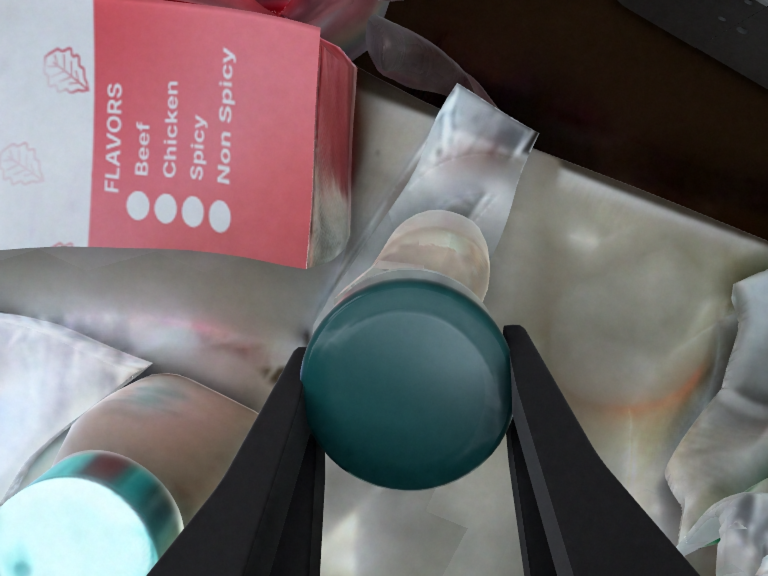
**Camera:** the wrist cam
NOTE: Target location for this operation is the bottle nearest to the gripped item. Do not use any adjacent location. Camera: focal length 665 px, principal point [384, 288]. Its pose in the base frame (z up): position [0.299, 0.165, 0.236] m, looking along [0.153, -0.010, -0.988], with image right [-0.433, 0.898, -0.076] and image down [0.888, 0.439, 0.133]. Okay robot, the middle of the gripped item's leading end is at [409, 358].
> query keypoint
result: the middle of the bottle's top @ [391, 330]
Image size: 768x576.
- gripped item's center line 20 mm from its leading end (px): [407, 387]
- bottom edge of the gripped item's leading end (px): [409, 446]
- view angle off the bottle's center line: 12 deg
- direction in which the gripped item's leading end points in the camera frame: [0.06, -0.13, 0.99]
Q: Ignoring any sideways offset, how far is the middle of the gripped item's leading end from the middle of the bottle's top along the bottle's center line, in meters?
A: Unclear when looking along the axis: about 0.0200 to 0.0370 m. A look from the side would settle it.
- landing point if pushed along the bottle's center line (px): [413, 333]
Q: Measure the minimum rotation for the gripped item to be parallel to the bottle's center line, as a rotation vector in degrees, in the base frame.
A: [1, 1, 0]
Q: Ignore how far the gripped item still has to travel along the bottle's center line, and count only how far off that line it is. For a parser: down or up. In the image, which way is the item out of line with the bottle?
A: down
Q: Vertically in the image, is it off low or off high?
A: Low
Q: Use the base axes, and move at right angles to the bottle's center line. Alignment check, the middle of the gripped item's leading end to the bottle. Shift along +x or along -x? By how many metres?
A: +x, 0.0017 m
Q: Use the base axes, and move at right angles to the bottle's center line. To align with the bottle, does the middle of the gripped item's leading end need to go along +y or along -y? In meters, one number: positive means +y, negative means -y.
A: -0.0049
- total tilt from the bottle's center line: 1 deg
